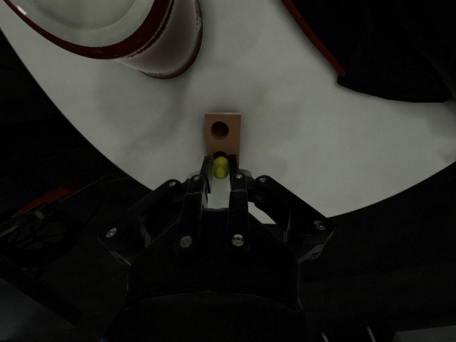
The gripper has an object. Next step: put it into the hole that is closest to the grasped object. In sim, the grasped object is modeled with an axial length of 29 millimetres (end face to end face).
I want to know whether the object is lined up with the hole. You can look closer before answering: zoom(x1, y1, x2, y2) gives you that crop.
zoom(180, 100, 280, 200)
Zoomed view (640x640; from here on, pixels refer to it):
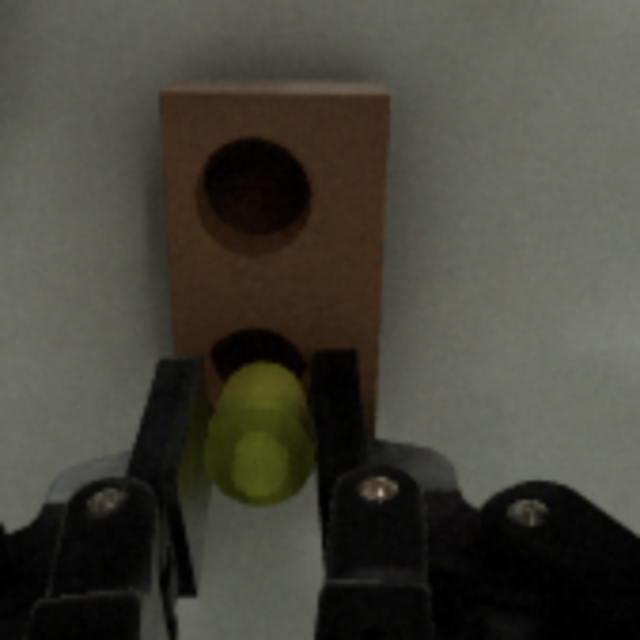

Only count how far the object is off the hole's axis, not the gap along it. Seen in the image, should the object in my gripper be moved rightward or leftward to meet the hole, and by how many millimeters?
Leftward, 2 mm

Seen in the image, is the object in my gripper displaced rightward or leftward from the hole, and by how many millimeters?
Rightward, 2 mm

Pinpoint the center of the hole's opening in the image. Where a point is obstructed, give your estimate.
(255, 380)

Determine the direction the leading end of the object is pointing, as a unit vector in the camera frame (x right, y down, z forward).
[-0.01, -0.44, 0.90]

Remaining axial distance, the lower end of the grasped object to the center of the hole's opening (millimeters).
3 mm

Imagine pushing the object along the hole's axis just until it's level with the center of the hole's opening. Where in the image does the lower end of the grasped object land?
(264, 395)

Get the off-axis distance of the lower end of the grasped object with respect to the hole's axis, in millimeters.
3
